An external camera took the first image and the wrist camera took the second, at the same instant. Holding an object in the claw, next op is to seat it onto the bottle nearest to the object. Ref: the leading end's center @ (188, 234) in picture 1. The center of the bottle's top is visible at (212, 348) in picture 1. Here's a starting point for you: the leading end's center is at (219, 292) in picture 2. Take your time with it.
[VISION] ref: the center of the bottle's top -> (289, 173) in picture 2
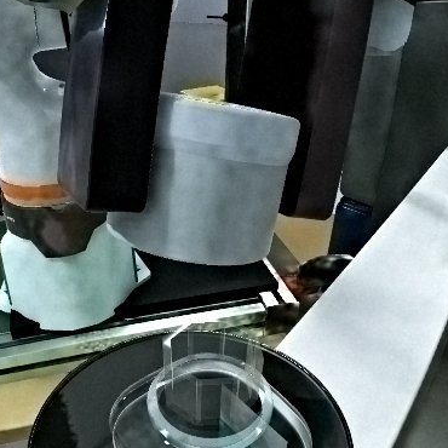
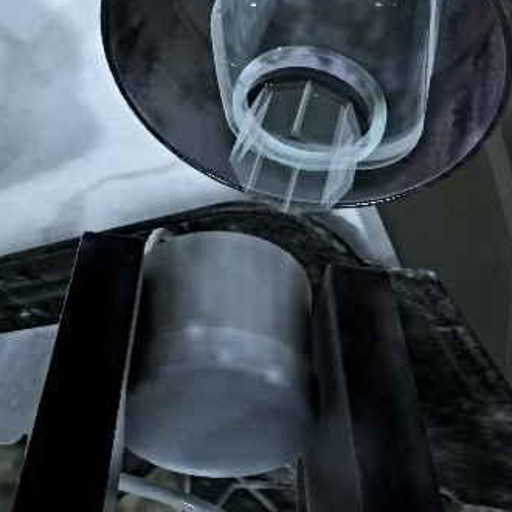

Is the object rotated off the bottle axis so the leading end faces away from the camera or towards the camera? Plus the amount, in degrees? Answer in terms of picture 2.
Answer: 8° away
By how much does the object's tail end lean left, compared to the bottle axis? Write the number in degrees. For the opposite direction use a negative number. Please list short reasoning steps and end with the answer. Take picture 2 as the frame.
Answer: Leading end at (219, 292)
10 mm back along its center line: (216, 359)
If it were straight, that would be at (196, 360)
The difference has a component of 19.1 px right
At about 8.51 px/mm, that's 19.1 / 8.51 = 2.2 mm
Its tail end leans asin(2.2 / 10) = 13° that way, so its leading end points left
=> -13
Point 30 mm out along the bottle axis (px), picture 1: (218, 185)
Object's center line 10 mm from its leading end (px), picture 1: (201, 165)
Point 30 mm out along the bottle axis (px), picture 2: (237, 349)
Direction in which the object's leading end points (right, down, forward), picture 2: [0.05, -0.65, 0.76]
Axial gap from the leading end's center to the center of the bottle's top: 23.1 mm
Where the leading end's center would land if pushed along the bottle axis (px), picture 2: (261, 164)
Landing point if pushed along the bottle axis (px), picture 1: (188, 354)
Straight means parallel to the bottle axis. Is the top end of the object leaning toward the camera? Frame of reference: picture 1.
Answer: No
